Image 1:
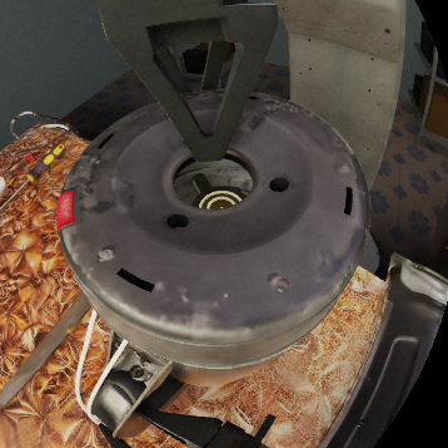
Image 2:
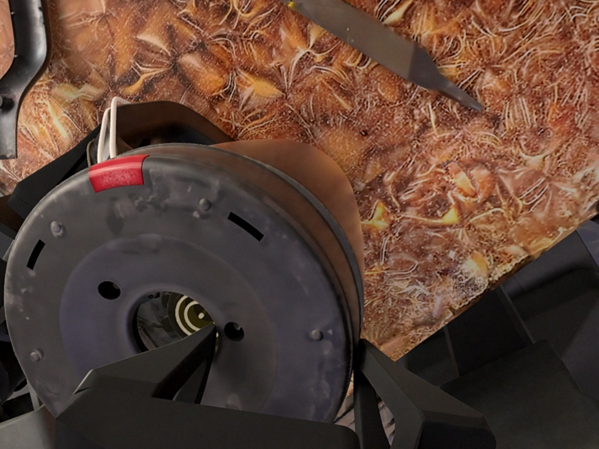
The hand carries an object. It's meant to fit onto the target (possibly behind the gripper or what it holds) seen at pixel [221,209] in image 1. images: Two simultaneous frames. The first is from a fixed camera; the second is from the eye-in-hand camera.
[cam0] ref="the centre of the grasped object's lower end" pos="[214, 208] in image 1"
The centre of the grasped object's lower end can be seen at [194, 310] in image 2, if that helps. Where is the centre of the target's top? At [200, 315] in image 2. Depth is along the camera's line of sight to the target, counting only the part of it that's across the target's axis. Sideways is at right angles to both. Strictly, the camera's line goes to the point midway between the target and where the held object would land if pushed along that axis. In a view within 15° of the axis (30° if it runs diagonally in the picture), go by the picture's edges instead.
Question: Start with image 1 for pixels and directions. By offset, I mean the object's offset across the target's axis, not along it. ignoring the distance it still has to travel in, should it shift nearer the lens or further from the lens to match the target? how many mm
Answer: further from the lens, 2.4 mm
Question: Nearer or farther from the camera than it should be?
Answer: nearer
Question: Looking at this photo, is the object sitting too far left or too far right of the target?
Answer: It's sitting too far left.
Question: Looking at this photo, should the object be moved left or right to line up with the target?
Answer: It should be moved right.
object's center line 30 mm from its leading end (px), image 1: [211, 162]
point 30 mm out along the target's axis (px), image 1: [221, 164]
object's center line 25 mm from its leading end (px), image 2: [170, 338]
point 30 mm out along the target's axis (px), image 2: [172, 350]
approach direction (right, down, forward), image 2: [0.18, -0.29, 0.94]
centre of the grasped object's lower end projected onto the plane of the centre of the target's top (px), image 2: [197, 307]
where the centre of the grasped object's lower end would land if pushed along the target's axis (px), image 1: [214, 213]
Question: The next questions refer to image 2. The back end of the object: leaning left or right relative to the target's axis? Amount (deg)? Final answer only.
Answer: right, 0.1°
